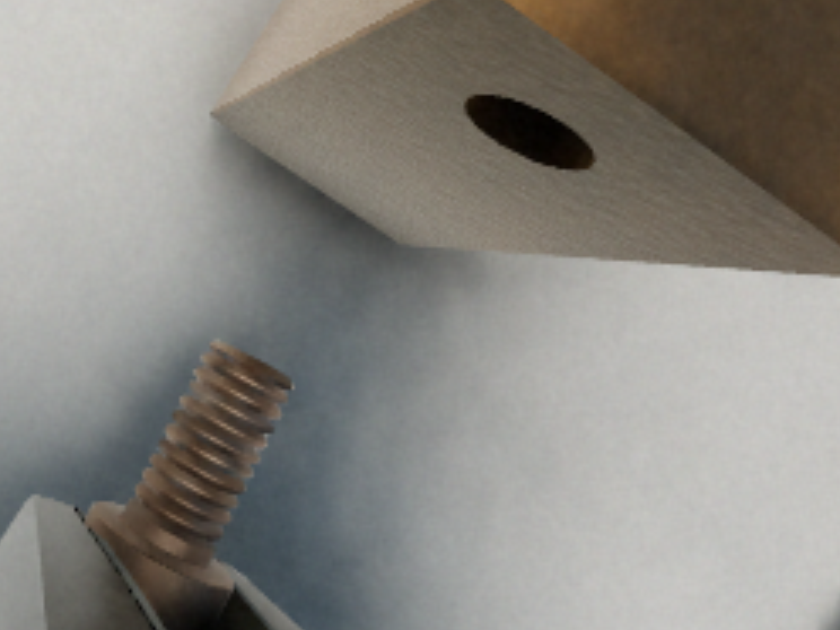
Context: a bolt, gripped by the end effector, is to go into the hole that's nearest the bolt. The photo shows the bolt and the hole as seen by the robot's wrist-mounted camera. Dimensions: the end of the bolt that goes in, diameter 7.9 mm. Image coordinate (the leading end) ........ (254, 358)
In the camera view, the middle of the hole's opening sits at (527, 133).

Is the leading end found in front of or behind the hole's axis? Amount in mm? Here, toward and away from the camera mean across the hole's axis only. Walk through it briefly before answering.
Leading end at (254, 358), hole at (527, 133)
Gap along the axis ≈ 25.4 mm
Pushed straight in, it lands at (405, 105)
Its miss has a component of 31.6 px away from the viewer
Scale that way ≈ 4.25 px/mm
Offset = 31.6 / 4.25 = 7.4 mm
Answer: Behind, 7.4 mm

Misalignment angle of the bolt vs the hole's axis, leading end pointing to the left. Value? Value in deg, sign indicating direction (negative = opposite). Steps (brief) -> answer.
Leading end at (254, 358)
20 mm back along its center line: (140, 588)
If it were straight, that would be at (123, 577)
The difference has a component of 20.4 px to the right
At about 12.91 px/mm, that's 20.4 / 12.91 = 1.6 mm
Its back end leans asin(1.6 / 20) = 5° that way, so its leading end points to the left
Answer: 5

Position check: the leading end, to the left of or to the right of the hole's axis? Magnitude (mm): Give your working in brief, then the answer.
Leading end at (254, 358), hole at (527, 133)
Gap along the axis ≈ 25.4 mm
Pushed straight in, it lands at (405, 105)
Its miss has a component of 118.6 px to the left
Scale that way ≈ 12.59 px/mm
Offset = 118.6 / 12.59 = 9.4 mm
Answer: Left, 9.4 mm
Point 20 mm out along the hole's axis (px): (398, 360)
